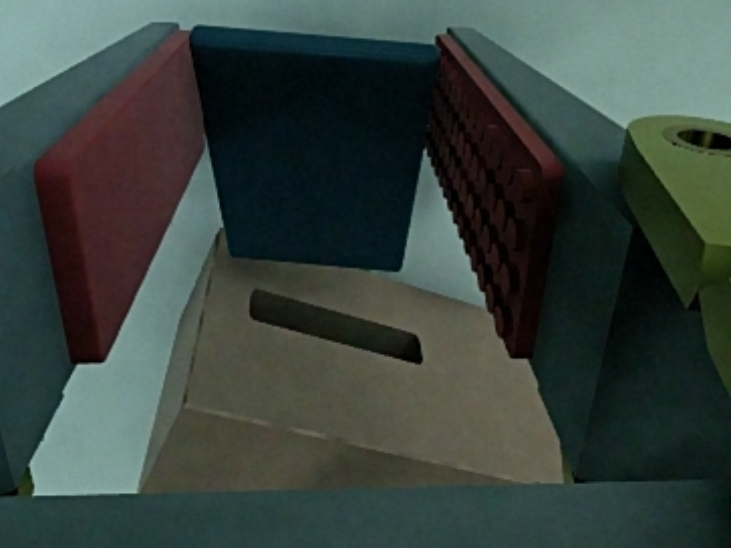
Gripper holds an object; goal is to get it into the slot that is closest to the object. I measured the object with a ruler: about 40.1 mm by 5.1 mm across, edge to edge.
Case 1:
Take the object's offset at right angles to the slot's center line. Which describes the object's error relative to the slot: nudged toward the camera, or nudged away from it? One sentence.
It's nudged away from the camera.
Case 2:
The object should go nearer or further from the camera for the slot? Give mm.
Nearer, 1.6 mm.
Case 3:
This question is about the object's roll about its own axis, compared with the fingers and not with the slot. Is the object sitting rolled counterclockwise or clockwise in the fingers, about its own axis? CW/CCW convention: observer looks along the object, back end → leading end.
Clockwise
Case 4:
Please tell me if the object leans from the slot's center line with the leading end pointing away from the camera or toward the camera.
Away
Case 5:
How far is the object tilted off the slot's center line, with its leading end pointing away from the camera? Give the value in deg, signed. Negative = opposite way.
+23
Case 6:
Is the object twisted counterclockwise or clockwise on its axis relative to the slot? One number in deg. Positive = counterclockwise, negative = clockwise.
-4
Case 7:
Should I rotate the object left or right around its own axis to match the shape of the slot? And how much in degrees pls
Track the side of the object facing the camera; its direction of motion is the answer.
4° right
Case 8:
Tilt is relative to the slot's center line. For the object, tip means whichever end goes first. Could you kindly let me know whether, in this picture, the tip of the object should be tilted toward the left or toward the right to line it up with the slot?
The tip should be tilted toward the left.
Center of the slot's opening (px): [339, 327]
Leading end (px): [315, 257]
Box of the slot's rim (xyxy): [247, 287, 424, 366]
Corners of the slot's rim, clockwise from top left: [251, 287], [418, 334], [424, 366], [247, 318]
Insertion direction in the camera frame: [-0.42, 0.77, 0.48]
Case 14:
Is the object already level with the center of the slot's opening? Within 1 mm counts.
No
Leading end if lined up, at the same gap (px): [361, 291]
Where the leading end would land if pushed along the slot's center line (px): [295, 294]
